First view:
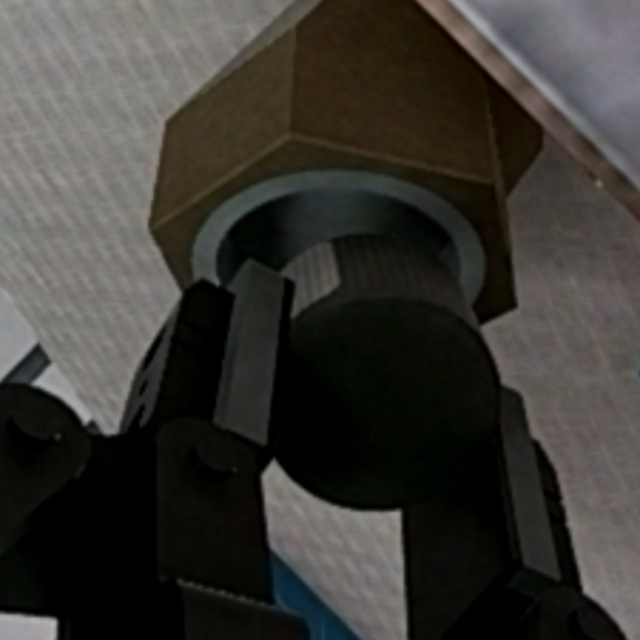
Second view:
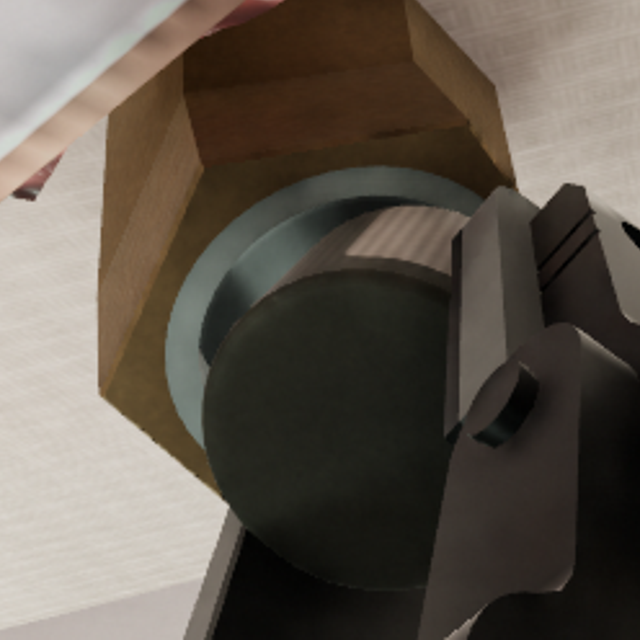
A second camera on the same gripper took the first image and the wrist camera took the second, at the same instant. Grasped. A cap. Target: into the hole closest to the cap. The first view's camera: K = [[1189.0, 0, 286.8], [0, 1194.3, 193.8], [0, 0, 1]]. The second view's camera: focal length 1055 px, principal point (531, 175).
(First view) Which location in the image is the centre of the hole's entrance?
(337, 271)
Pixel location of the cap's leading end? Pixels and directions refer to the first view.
(364, 331)
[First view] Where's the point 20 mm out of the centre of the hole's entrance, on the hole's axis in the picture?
(334, 388)
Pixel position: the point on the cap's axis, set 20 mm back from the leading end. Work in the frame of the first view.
(379, 398)
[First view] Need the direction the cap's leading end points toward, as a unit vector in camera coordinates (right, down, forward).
[-0.04, -0.32, 0.95]
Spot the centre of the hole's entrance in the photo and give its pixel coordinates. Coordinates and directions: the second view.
(361, 339)
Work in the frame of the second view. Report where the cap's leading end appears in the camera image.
(421, 340)
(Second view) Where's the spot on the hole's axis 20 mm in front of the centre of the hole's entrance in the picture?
(407, 444)
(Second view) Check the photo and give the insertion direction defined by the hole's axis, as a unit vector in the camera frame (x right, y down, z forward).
[-0.36, -0.38, 0.85]
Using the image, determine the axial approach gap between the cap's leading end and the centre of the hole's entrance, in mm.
7.3 mm
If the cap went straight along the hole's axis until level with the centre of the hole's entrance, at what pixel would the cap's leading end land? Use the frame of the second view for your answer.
(403, 308)
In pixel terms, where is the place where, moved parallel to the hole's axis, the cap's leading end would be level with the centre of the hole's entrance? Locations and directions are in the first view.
(364, 291)
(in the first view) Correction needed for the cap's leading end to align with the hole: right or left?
Left
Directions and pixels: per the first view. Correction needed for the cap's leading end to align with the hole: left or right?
Left
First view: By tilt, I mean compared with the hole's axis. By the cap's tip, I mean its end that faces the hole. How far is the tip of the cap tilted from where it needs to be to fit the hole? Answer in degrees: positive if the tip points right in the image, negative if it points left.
-5°
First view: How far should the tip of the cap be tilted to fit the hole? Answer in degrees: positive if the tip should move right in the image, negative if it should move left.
+5°
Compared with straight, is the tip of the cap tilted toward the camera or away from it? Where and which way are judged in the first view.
The tip is tilted 29° away from the camera.
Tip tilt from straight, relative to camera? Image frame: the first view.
29° away from the camera.
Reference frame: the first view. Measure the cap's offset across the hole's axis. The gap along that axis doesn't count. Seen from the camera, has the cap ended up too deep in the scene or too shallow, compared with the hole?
Too deep
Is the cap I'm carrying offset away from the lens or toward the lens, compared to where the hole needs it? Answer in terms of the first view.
It's offset away from the lens.
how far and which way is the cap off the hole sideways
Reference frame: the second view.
5.7 mm right
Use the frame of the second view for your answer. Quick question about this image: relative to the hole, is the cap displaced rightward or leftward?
It's displaced rightward.
